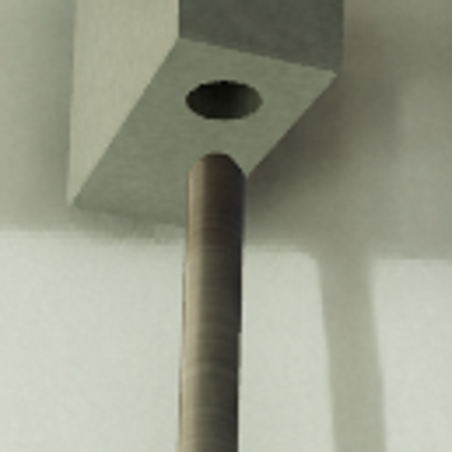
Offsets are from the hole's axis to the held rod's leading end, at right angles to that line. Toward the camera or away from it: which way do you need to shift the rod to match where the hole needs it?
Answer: Away
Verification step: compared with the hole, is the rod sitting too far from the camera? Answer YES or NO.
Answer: NO
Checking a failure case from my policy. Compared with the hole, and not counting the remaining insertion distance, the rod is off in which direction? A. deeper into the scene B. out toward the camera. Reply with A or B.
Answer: B
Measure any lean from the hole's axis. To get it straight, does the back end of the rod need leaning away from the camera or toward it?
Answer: Away from the camera
